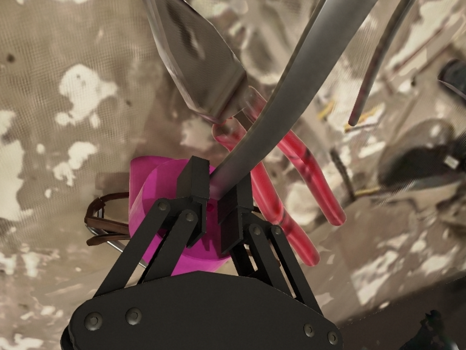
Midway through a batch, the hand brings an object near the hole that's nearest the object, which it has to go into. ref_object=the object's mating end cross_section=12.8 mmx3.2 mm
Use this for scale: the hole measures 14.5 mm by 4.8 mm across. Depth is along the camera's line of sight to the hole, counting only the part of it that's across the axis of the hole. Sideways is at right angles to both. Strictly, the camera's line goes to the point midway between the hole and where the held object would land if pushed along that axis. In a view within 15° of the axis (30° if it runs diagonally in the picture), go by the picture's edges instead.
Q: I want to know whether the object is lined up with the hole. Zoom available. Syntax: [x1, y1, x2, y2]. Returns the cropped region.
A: [140, 100, 280, 240]
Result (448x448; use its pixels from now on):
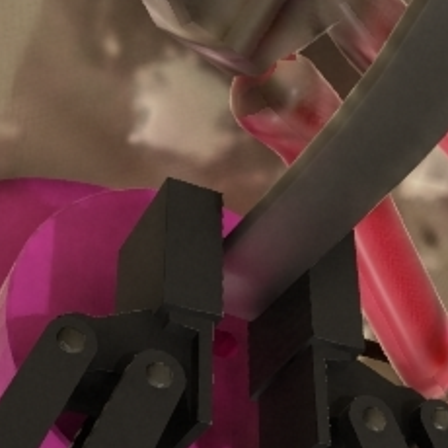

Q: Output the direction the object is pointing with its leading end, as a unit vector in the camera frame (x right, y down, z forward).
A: [-0.42, 0.50, 0.76]

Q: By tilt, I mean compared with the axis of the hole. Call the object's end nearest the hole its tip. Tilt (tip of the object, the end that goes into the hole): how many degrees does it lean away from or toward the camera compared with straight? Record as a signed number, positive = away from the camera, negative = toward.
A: 7°

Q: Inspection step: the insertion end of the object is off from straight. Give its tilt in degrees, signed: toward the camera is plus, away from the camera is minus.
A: -7°

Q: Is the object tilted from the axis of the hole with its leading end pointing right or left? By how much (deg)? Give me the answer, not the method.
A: 0°

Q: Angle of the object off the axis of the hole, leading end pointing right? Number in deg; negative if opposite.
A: 0

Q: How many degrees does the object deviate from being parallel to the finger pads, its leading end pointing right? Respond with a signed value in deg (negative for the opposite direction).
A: 4

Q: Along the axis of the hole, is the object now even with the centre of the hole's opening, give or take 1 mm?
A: no

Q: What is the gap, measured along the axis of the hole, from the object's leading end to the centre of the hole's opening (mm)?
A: 12.4 mm

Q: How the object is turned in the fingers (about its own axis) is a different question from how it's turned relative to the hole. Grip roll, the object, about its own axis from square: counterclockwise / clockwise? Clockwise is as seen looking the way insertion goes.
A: clockwise

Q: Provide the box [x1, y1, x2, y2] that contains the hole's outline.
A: [149, 313, 237, 357]

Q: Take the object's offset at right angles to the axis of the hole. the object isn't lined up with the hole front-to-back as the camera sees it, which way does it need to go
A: back, away from the camera

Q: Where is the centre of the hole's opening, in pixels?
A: [194, 336]

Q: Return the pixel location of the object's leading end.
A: [219, 303]

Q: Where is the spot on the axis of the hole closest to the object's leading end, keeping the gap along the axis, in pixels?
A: [230, 291]

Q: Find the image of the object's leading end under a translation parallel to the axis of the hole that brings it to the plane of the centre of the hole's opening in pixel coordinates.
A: [183, 348]
